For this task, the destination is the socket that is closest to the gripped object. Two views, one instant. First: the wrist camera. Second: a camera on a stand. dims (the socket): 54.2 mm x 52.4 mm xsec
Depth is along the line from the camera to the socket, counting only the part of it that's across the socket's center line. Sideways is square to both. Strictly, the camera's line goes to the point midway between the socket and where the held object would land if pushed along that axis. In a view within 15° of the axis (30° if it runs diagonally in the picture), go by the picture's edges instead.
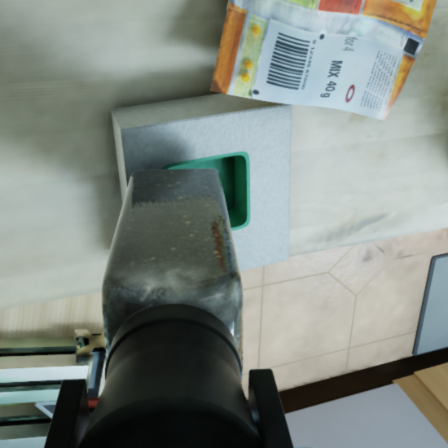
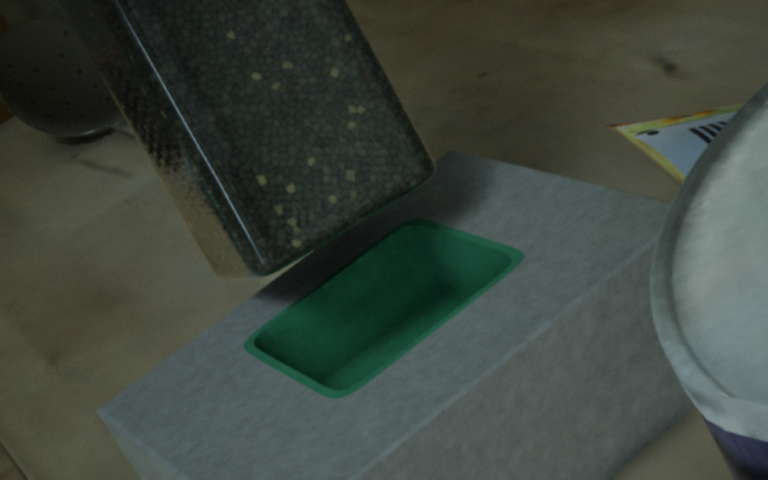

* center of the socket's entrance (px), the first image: (207, 197)
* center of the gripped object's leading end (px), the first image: (176, 207)
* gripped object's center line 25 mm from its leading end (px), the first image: (176, 227)
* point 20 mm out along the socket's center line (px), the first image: (217, 213)
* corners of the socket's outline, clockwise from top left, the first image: (162, 168), (246, 153), (247, 224), (169, 241)
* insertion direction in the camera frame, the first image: [-0.28, -0.34, 0.90]
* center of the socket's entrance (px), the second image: (378, 301)
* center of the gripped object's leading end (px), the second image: (326, 230)
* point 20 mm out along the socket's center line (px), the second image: (339, 233)
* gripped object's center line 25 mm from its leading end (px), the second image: (276, 141)
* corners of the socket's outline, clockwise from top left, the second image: (245, 342), (409, 221), (521, 257), (342, 396)
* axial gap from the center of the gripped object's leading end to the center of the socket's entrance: 13 mm
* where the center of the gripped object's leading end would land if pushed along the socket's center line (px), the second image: (350, 272)
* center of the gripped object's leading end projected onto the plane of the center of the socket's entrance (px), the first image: (171, 198)
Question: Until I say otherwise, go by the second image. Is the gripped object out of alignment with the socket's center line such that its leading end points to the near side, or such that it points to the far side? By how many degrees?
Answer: 16° to the near side
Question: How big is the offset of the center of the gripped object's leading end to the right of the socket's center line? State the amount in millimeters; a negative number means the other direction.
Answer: -2
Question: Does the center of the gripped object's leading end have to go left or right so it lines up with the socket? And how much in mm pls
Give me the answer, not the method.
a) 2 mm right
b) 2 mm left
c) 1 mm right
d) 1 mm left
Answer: a
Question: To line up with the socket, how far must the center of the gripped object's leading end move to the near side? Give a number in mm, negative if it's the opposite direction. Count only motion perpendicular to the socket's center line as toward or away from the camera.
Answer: 24
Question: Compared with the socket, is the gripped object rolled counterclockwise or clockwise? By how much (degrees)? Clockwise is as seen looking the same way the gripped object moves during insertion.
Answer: 2° clockwise
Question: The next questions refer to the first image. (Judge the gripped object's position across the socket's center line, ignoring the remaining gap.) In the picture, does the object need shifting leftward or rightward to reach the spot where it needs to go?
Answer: It needs shifting rightward.
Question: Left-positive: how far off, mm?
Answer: 19 mm
